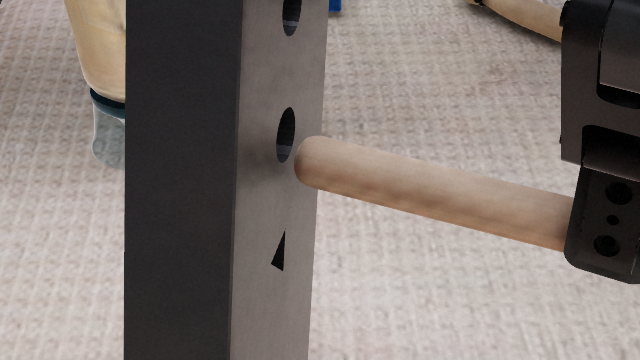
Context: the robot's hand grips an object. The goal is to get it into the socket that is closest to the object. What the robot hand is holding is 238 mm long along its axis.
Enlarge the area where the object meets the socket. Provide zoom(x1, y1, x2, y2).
zoom(190, 0, 460, 270)
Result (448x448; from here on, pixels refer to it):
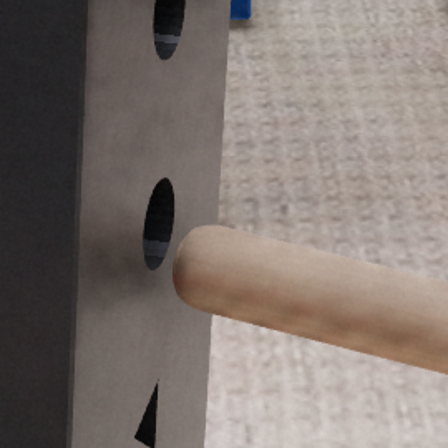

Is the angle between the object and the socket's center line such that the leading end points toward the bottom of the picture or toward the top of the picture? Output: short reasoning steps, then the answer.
Leading end at (182, 261)
30 mm back along its center line: (344, 300)
If it were straight, that would be at (350, 286)
The difference has a component of 15.4 px toward the bottom of the picture
At about 5.94 px/mm, that's 15.4 / 5.94 = 2.6 mm
Its rear end leans asin(2.6 / 30) = 5° that way, so its leading end points toward the top of the picture
So: Up

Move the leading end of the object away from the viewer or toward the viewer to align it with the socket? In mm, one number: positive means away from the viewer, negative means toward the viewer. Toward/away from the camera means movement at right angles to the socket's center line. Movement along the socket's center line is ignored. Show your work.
Leading end at (182, 261), socket at (159, 224)
Gap along the axis ≈ 3.1 mm
Pushed straight in, it lands at (165, 258)
Its miss has a component of 11.2 px away from the viewer
Scale that way ≈ 1.74 px/mm
Offset = 11.2 / 1.74 = 6.4 mm
So: -6.4

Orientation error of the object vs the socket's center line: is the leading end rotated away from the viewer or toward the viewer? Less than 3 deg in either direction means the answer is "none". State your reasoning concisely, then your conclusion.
Leading end at (182, 261)
30 mm back along its center line: (344, 300)
If it were straight, that would be at (350, 286)
The difference has a component of 3.1 px toward the viewer
At about 1.23 px/mm, that's 3.1 / 1.23 = 2.5 mm
Its rear end leans asin(2.5 / 30) = 5° that way, so its leading end points away from the viewer
So: Away

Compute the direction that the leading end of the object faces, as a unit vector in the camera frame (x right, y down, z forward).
[-0.91, -0.23, 0.35]

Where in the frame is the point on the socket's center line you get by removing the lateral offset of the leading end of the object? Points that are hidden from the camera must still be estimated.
(176, 226)
